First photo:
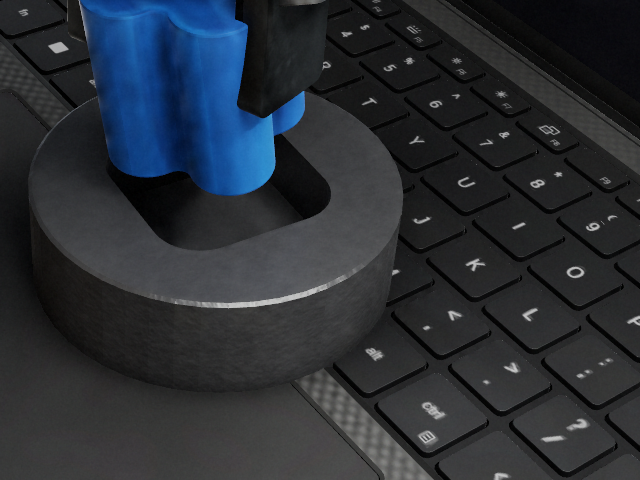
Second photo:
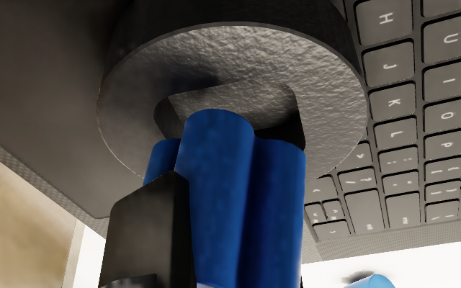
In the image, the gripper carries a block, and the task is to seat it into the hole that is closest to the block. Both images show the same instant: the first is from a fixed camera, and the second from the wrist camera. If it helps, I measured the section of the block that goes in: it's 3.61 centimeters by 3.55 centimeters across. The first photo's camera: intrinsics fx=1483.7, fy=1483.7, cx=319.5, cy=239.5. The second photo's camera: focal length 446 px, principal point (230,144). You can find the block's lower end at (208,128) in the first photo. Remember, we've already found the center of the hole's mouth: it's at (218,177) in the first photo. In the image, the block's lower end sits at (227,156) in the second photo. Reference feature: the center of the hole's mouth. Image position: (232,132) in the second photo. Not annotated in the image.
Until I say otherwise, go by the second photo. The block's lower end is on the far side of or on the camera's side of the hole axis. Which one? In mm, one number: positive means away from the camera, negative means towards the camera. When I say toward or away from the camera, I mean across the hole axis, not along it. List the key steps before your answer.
The second photo: leading end at (227,156), hole at (232,132)
The first photo: leading end at (208,128), hole at (218,177)
Let g be the gap along the axis, d the offset away from the second photo's camera, and s the offset to the right in the second photo
s ≈ -1.8 mm
In the second photo it looks 6.5 mm out along the axis: 0.78 g + 0.63 d + 0.01 s = 6.5
In the first photo it looks 10.1 mm out along the axis: 0.78 g - 0.59 d + 0.18 s = 10.1
Solving: g = 10.9 mm, d = -3.2 mm
So: -3.2
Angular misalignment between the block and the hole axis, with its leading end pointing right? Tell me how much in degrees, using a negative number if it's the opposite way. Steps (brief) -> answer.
Leading end at (227,156)
30 mm back along its center line: (211,261)
If it were straight, that would be at (228,259)
The difference has a component of 17.5 px left
At about 4.2 px/mm, that's 17.5 / 4.2 = 4.2 mm
Its back end leans asin(4.2 / 30) = 8° that way, so its leading end points right
So: 8
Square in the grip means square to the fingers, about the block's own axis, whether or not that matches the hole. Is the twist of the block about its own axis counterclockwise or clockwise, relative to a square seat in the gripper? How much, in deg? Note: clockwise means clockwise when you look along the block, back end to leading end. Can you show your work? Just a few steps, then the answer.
Across its leading end, its midline runs from (172,129) to (275,179)
Square in the fingers, that would run from (182,123) to (265,183)
So it's rolled about 14° counterclockwise
So: 14 deg counterclockwise
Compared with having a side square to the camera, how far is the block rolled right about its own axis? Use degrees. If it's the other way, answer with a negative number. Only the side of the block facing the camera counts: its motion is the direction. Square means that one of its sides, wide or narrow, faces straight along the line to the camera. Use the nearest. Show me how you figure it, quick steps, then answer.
Across its leading end, its midline runs from (172,129) to (275,179)
Square to the camera, that would run from (163,146) to (290,165)
So it's rolled about 31° right
So: 31
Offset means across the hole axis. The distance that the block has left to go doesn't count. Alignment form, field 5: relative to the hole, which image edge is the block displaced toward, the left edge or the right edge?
Left edge
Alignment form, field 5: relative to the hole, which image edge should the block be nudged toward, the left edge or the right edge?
Right edge
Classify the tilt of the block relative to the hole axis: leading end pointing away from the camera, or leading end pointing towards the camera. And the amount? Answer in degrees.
4 deg towards
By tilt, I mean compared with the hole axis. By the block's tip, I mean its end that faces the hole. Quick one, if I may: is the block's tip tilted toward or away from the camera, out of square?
Toward
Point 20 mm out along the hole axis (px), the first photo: (221,100)
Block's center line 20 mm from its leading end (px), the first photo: (199,54)
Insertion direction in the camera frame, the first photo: [-0.08, 0.76, 0.65]
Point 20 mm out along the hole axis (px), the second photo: (234,190)
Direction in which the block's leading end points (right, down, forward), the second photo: [0.12, -0.83, 0.54]
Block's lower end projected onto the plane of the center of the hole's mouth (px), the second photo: (226,125)
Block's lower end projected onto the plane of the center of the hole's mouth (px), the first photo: (206,169)
